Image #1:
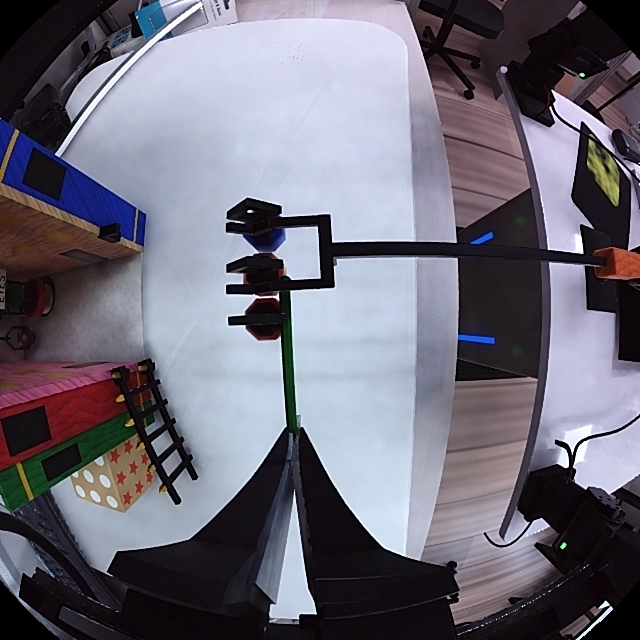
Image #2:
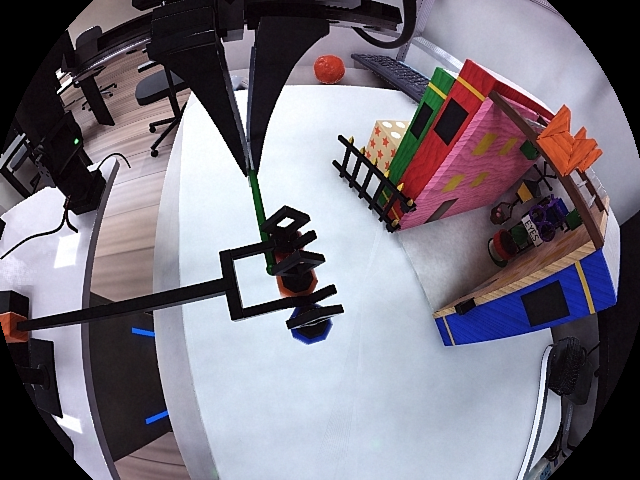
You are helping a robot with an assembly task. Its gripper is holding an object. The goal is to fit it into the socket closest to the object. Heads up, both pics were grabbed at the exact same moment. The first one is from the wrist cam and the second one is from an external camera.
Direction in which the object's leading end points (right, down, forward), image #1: [-0.03, -1.00, -0.08]
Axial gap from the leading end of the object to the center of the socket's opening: 0.6 mm
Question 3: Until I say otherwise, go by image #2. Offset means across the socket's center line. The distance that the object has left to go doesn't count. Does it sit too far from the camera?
Yes.
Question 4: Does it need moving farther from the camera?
No.
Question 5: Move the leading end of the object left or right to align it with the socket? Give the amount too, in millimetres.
Right, 9.3 mm
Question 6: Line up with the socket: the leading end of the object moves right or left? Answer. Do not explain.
Right
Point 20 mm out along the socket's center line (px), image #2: (282, 213)
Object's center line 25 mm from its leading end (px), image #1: (287, 345)
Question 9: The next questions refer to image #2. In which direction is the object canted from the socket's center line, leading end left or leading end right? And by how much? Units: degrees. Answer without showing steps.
Left, 1°
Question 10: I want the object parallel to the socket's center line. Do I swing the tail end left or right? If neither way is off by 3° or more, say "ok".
ok
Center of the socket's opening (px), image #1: (254, 270)
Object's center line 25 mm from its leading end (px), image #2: (262, 223)
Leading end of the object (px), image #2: (274, 275)
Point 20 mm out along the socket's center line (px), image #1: (257, 332)
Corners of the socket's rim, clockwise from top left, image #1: (236, 271), (250, 267), (272, 269), (258, 273)
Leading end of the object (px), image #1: (284, 275)
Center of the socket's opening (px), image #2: (297, 260)
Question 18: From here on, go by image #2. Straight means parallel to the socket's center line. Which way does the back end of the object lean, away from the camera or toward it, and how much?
Away from the camera, 4 degrees.
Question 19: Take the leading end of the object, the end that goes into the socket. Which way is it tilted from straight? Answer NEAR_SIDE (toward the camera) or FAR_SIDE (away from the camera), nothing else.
NEAR_SIDE
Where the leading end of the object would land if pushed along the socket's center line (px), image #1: (284, 273)
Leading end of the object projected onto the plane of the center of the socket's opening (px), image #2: (274, 276)
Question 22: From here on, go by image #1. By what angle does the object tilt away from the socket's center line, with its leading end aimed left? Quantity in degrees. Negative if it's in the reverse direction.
0
